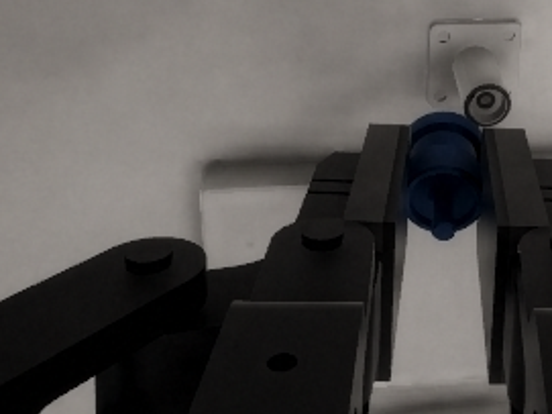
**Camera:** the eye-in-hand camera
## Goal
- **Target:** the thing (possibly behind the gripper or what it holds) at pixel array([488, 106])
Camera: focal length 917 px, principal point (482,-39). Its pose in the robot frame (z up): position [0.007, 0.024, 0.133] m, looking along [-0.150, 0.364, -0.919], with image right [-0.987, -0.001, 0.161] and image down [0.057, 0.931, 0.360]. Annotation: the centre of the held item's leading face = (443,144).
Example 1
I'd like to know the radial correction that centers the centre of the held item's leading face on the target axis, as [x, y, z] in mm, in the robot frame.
[-8.1, -5.7, 0.0]

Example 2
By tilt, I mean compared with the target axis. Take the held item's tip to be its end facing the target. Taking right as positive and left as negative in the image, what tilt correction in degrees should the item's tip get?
-8.3°

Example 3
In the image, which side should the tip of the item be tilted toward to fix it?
Left

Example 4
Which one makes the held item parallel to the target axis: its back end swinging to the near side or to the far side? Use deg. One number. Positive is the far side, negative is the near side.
-1.1

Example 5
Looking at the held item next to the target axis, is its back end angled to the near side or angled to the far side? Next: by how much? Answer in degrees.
far side, 1.1 degrees

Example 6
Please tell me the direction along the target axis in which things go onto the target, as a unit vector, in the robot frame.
[0.00, 0.00, -1.00]

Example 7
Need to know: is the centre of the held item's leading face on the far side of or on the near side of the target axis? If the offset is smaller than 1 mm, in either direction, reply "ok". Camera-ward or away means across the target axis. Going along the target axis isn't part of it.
far side

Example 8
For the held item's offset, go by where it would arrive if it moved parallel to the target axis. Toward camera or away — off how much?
3.8 mm away from the camera.

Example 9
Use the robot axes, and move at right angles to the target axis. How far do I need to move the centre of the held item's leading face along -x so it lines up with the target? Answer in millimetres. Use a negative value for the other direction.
+8.1
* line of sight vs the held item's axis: 35.5 degrees
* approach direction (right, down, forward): [-0.16, -0.36, 0.92]
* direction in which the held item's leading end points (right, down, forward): [-0.02, -0.41, 0.91]
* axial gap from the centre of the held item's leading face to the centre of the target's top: 1.9 mm
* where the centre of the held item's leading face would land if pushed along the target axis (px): (442,139)
